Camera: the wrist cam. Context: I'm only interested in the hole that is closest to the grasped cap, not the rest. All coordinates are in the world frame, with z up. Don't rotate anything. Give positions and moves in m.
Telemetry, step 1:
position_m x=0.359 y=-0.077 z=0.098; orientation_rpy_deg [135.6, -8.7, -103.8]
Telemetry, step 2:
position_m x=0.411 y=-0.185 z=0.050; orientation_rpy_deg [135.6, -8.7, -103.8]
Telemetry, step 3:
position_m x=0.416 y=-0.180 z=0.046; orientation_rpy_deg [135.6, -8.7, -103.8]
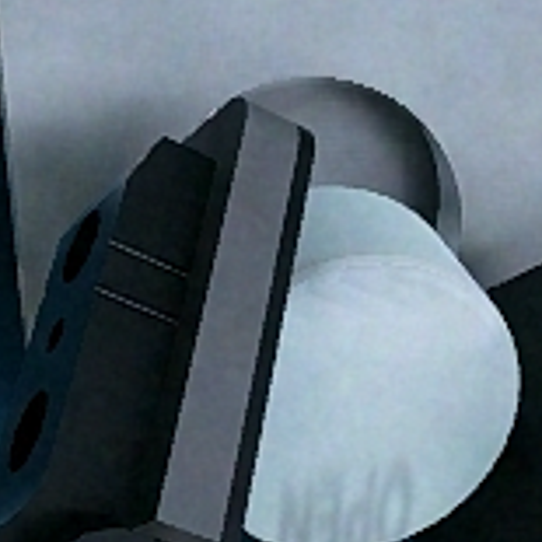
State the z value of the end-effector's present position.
0.046 m
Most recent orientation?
[135.6, -8.7, -103.8]
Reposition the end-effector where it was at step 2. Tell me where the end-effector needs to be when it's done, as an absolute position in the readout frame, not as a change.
x=0.411 y=-0.185 z=0.050
